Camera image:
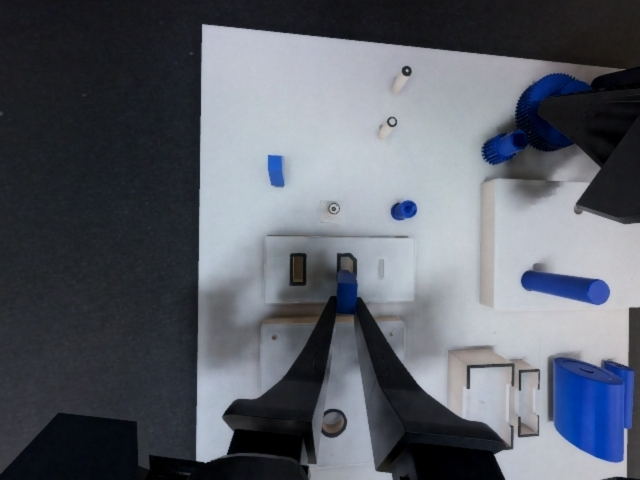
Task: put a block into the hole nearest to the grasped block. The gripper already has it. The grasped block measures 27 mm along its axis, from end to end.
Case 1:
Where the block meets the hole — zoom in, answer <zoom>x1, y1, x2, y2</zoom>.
<zoom>290, 230, 390, 330</zoom>
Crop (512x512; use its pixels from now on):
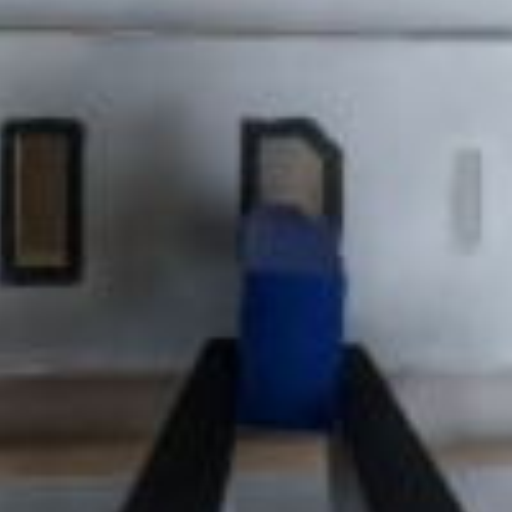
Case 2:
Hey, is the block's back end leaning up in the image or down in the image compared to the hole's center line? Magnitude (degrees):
down, 13°
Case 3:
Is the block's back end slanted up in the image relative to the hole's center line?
no
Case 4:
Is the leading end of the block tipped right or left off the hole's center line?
right
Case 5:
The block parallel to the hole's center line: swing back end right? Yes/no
yes
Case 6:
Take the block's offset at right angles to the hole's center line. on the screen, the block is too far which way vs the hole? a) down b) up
a
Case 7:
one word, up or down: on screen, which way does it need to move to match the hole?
up
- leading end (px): [279, 257]
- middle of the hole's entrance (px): [291, 198]
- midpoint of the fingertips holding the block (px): [271, 365]
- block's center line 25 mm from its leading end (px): [289, 346]
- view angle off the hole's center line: 15°
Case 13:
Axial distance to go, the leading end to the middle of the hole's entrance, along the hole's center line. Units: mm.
Unclear at this size: about 0 to 15 mm. A closer look would settle it.
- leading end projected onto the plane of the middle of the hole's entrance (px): [275, 253]
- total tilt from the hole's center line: 16°
